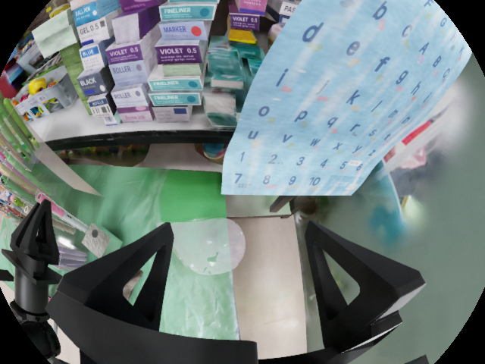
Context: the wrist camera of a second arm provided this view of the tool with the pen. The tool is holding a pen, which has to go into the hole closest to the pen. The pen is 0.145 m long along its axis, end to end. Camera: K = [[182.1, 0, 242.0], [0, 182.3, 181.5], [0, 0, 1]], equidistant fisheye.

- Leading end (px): (86, 229)
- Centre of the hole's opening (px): (94, 233)
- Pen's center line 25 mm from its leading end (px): (79, 225)
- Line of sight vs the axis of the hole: 37 deg
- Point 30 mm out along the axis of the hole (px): (86, 230)
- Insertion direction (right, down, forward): [-0.16, 0.43, 0.89]
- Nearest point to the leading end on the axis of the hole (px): (86, 230)
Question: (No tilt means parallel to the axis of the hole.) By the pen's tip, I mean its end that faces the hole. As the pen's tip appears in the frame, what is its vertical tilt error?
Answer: Tip tilted down
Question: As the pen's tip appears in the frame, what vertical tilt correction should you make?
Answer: Tip tilted up
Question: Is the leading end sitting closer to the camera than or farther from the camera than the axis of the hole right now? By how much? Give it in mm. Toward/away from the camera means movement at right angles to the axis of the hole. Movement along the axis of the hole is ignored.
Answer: Hard to tell from this view: somewhere between 3 mm closer and 9 mm farther. A closer look or another angle would help.
